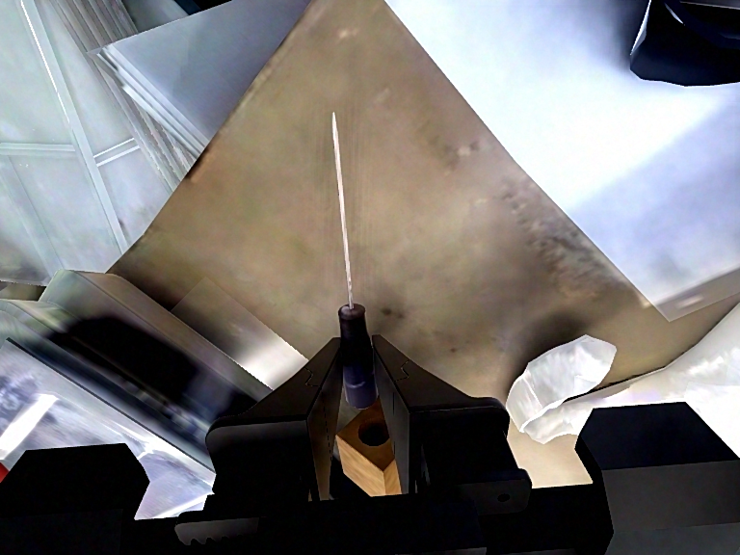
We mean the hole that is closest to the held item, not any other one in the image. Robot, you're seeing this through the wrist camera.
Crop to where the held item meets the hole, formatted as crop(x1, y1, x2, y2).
crop(280, 300, 450, 470)
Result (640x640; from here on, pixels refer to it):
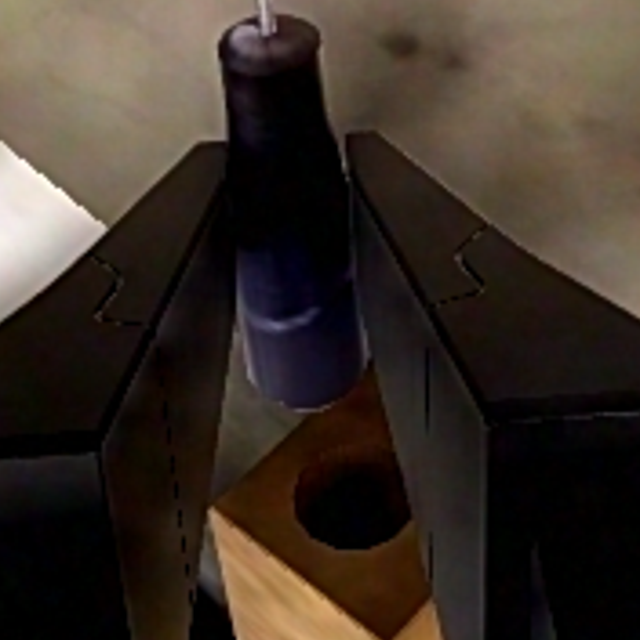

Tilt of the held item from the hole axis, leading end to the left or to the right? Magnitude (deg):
1.0° left

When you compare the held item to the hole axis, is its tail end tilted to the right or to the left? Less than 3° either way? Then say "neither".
neither

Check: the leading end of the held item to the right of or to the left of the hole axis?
left

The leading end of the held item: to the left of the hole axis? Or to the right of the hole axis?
left

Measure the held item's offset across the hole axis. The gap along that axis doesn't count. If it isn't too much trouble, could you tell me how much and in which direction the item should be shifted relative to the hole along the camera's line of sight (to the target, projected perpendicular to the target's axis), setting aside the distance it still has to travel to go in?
4.9 mm toward the camera

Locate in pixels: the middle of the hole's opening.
(355, 494)

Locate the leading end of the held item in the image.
(310, 383)

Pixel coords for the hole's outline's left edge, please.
(292, 504)

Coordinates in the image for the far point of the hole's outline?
(348, 442)

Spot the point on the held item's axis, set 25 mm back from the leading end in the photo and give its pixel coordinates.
(293, 244)

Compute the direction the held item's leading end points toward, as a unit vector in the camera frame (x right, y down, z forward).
[0.07, 0.85, 0.52]

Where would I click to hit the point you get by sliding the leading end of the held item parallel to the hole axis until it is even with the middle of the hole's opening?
(322, 468)
